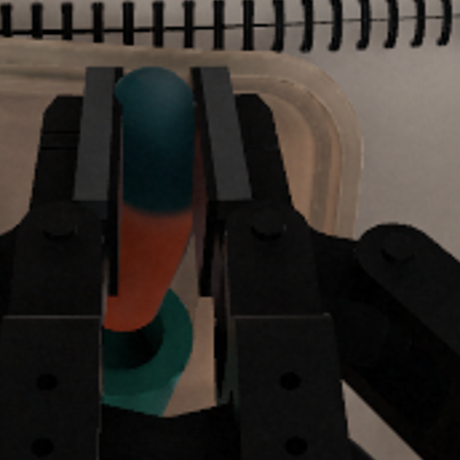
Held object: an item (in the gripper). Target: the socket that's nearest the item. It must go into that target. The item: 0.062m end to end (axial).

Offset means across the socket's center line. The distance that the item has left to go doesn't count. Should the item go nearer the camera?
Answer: Yes
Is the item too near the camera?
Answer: No
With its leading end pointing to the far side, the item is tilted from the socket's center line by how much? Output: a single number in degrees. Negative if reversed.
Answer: -4
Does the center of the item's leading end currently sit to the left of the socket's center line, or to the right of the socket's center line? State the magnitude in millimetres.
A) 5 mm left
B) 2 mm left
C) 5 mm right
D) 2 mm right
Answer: B
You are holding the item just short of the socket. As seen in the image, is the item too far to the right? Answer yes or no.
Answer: No
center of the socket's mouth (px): (117, 328)
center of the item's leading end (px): (116, 295)
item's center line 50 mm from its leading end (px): (166, 129)
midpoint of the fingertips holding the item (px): (157, 130)
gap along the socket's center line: 10 mm
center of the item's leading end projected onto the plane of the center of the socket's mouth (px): (109, 319)
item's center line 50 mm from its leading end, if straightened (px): (159, 141)
